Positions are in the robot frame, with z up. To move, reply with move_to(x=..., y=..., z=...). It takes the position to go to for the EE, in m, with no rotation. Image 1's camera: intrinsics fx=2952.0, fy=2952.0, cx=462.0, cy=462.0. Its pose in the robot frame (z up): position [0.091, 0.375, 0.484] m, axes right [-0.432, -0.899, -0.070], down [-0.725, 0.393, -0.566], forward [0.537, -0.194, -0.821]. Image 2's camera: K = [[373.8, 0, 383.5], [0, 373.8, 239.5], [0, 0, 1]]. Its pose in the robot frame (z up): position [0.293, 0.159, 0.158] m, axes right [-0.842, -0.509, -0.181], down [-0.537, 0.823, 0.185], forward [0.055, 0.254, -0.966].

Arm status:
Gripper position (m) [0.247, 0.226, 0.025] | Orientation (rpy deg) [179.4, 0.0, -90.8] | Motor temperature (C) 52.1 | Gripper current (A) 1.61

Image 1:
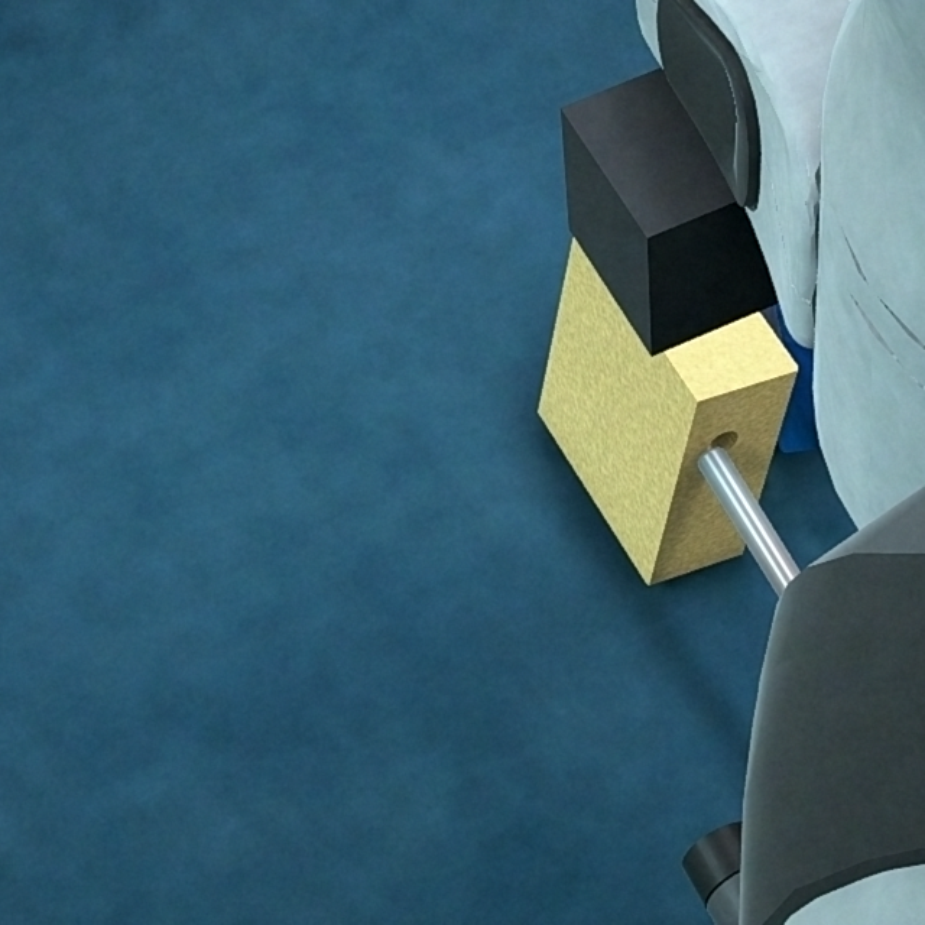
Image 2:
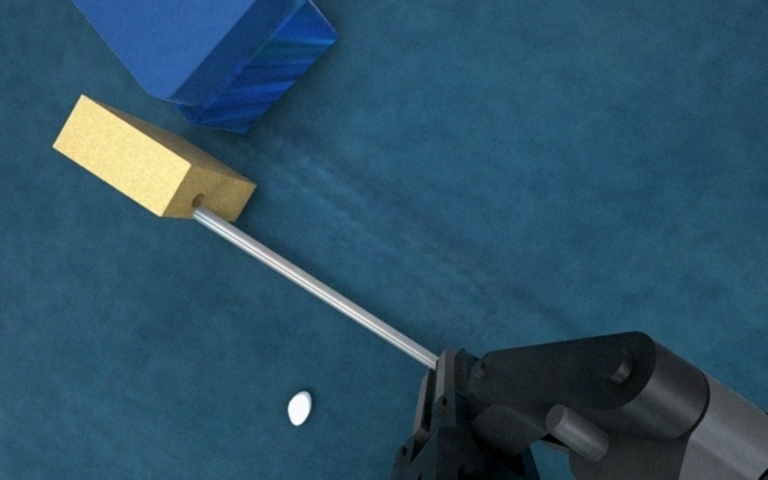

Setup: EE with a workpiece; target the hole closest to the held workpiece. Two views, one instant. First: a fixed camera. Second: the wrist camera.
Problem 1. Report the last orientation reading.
[179.4, 0.0, -90.8]
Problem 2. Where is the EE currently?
[0.247, 0.226, 0.025]
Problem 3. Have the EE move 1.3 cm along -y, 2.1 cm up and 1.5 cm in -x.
move_to(x=0.232, y=0.213, z=0.046)
